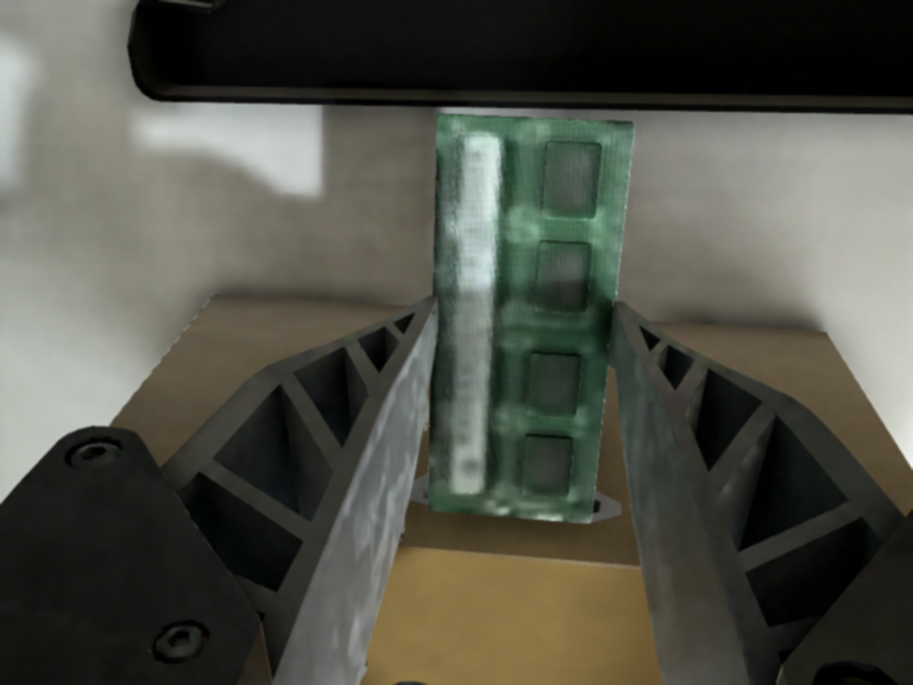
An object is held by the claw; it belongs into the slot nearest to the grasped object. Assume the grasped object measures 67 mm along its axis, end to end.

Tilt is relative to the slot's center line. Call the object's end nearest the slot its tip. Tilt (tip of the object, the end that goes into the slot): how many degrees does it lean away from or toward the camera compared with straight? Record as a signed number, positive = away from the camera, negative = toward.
-9°
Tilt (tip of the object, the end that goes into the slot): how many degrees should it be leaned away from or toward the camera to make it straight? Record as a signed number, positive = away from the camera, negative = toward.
9°
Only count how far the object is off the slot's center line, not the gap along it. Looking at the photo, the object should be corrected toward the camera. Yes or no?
No
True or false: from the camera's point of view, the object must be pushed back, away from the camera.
True
